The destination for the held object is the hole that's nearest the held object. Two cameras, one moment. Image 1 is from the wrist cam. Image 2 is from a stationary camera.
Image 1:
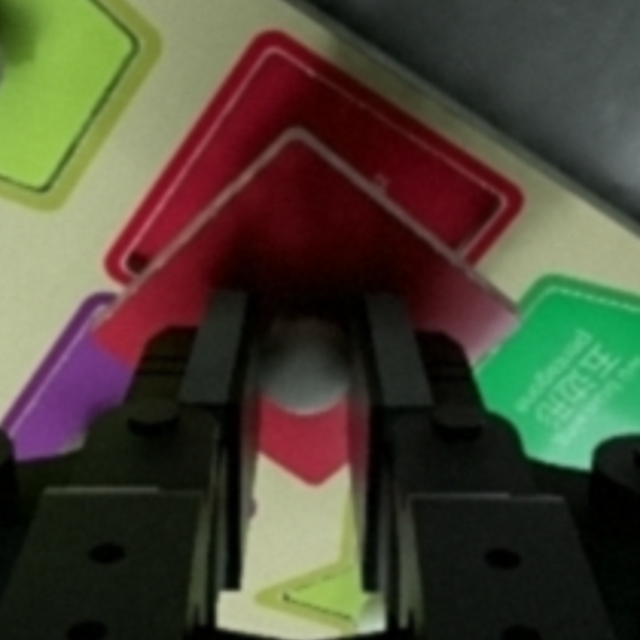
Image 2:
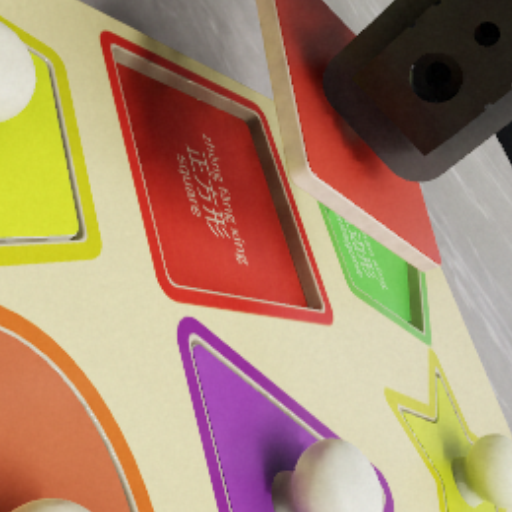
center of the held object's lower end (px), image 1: (306, 315)
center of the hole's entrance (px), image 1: (311, 233)
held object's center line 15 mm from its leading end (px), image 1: (305, 386)
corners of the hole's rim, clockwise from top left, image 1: (271, 46), (508, 200), (346, 394), (119, 266)
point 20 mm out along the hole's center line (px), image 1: (311, 298)
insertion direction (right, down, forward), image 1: [-0.02, -0.46, 0.89]
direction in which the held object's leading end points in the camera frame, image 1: [-0.02, -0.54, 0.84]
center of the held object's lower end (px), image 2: (337, 116)
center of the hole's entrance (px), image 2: (222, 182)
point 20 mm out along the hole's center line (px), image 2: (316, 126)
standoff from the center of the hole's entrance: 24 mm
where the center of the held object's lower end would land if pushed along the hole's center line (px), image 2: (222, 185)
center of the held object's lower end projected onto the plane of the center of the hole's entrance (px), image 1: (307, 235)
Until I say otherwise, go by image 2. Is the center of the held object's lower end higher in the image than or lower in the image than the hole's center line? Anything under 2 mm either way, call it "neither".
neither
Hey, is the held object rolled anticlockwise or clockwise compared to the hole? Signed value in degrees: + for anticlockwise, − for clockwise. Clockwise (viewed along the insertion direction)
-9
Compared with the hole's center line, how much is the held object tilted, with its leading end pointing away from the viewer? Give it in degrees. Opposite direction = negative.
0
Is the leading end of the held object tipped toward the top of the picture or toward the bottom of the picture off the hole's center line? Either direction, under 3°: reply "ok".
up
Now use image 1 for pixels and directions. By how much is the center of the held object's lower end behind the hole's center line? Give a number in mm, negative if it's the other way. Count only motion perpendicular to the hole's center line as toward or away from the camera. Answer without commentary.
0
